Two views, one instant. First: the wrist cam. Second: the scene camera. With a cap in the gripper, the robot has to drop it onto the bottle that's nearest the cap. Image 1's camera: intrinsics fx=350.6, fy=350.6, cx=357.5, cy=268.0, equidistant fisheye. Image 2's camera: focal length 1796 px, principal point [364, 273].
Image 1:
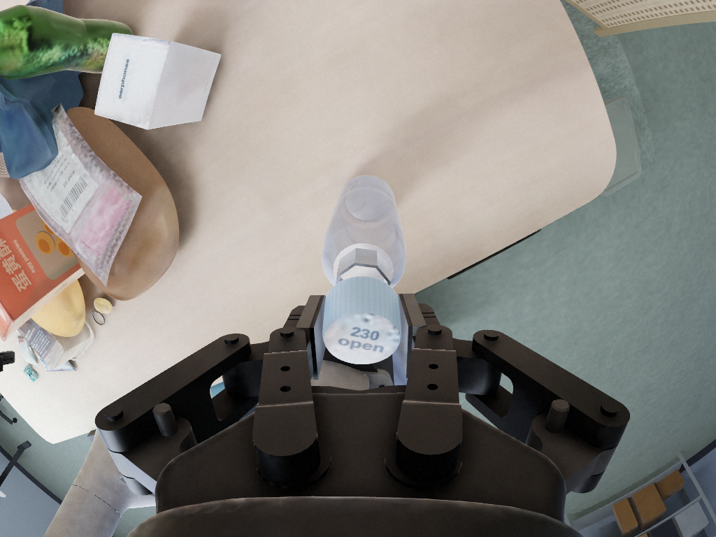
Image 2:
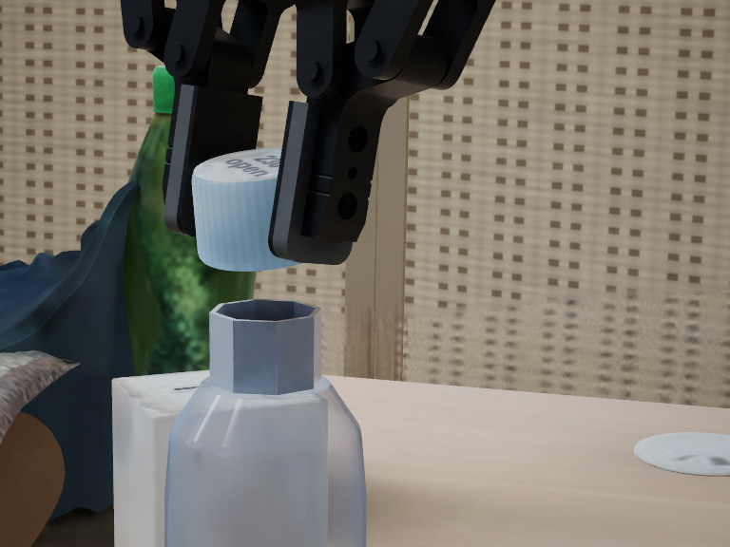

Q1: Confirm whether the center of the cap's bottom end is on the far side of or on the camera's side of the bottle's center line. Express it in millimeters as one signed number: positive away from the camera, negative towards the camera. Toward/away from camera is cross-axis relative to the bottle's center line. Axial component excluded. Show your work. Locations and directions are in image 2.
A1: Image 2: leading end at [266, 250], bottle at [265, 310]
Image 1: leading end at [362, 304], bottle at [362, 288]
Let g be the gap along the axis, d the offset away from image 2's camera, and s the offset to the right in image 2
s ≈ 0.2 mm
In image 2 it looks 15.0 mm out along the axis: 0.98 g + 0.21 d = 15.0
In image 1 it looks 0.2 mm across the axis (right is positive): -0.78 d + 0.62 s = 0.2
Solving: g = 15.3 mm, d = -0.1 mm
So: -0.1

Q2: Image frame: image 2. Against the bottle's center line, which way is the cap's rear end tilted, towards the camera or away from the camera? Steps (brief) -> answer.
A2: Leading end at [266, 250]
20 mm back along its center line: [257, 173]
If it were straight, that would be at [266, 170]
The difference has a component of 1.3 px towards the camera
At about 0.54 px/mm, that's 1.3 / 0.54 = 2.4 mm
Its rear end leans asin(2.4 / 20) = 7° that way, so its leading end points away from the camera
So: Towards

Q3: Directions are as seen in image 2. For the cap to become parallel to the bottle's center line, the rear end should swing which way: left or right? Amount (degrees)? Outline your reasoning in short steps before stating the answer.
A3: Leading end at [266, 250]
20 mm back along its center line: [257, 173]
If it were straight, that would be at [266, 170]
The difference has a component of 8.7 px left
At about 4.05 px/mm, that's 8.7 / 4.05 = 2.1 mm
Its rear end leans asin(2.1 / 20) = 6° that way, so its leading end points right
So: Right, 6°

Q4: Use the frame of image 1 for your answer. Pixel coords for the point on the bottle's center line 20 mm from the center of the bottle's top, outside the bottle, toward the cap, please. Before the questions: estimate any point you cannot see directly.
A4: [361, 310]

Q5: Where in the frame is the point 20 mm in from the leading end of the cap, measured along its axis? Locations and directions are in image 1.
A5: [361, 336]

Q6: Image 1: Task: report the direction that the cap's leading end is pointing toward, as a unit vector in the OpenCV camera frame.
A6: [0.01, -0.58, 0.81]

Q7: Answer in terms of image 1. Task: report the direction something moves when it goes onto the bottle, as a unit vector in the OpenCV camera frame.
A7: [0.04, -0.44, 0.90]

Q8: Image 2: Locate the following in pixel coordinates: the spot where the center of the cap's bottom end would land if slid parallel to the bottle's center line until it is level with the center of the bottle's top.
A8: [266, 310]

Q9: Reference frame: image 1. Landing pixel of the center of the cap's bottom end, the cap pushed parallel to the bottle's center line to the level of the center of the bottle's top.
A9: [362, 288]

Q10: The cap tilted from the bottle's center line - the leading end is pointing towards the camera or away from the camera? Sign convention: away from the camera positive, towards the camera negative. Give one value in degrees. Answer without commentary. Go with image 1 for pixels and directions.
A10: -9
